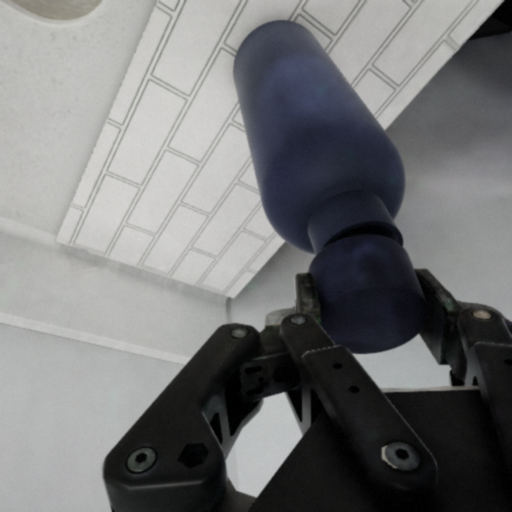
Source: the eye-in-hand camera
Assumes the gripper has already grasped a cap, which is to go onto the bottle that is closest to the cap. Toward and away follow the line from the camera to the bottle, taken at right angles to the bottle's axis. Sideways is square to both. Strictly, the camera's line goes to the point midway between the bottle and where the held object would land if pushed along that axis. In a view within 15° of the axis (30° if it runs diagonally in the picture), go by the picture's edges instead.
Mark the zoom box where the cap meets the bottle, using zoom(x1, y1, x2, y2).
zoom(290, 180, 460, 350)
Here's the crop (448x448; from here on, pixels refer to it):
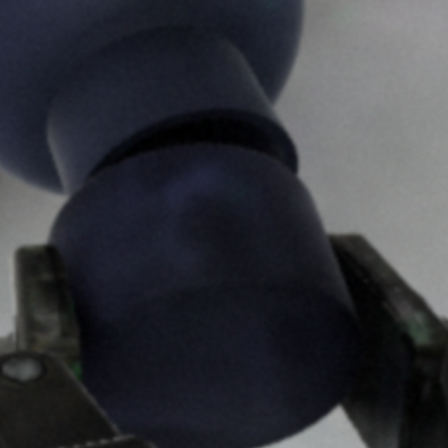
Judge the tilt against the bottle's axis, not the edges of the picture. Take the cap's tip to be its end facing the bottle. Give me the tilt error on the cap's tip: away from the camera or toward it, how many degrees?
Away from the camera, 4°
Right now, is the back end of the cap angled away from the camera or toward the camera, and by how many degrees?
Toward the camera, 4 degrees
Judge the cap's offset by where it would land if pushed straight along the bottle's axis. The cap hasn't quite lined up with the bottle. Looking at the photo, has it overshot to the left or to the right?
It has overshot to the left.
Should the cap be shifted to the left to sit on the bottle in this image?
No
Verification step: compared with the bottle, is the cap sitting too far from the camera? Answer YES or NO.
YES
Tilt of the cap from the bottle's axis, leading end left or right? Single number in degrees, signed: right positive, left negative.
+7
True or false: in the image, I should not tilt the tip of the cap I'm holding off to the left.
False
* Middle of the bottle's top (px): (186, 196)
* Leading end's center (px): (178, 240)
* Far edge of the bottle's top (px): (213, 260)
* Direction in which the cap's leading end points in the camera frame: [0.02, -0.69, 0.72]
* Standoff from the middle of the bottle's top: 5.7 mm
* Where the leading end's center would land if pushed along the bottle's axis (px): (168, 215)
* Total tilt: 8°
